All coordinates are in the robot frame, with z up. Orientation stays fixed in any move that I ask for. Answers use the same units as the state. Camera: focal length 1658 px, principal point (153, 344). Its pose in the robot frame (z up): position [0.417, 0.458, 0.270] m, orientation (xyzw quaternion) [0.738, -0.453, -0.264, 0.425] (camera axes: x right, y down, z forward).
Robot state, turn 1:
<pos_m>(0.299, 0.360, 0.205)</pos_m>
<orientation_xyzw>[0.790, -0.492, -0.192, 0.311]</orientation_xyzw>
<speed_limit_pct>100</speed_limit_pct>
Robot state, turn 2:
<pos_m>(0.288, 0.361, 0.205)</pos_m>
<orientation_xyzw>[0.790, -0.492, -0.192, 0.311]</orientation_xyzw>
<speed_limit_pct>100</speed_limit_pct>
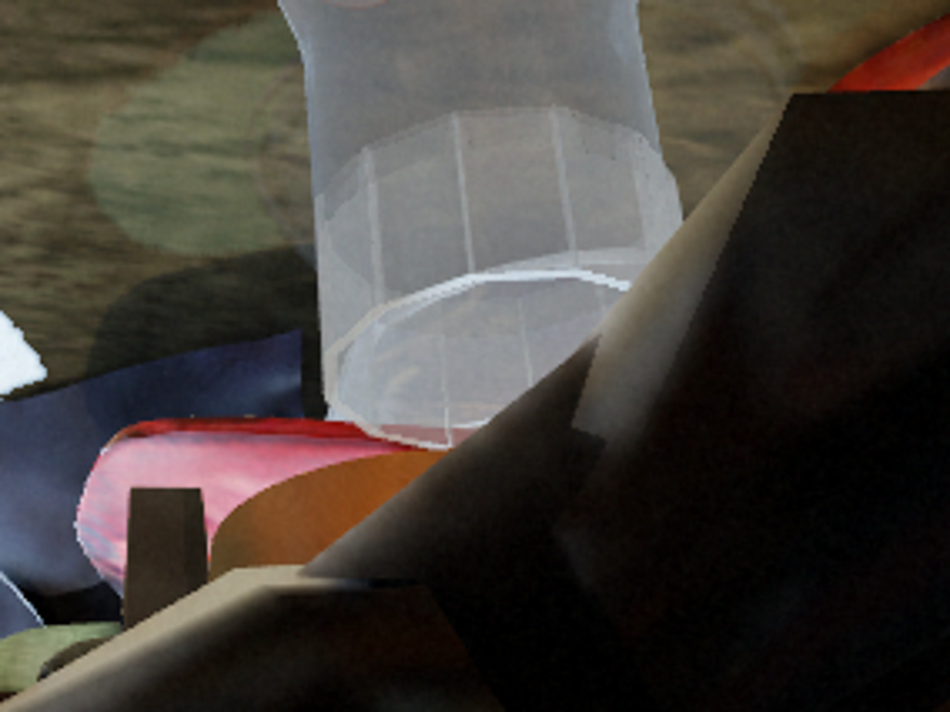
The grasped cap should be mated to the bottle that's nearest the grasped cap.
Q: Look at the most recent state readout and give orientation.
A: [0.790, -0.492, -0.192, 0.311]
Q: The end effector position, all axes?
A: (0.288, 0.361, 0.205)
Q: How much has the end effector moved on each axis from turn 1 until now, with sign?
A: (-0.011, 0.001, 0.000)
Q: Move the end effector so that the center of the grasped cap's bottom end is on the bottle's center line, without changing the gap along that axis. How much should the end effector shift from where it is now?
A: (0.002, -0.010, 0.000)
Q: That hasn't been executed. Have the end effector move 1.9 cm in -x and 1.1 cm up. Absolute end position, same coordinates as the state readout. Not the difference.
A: (0.269, 0.361, 0.216)
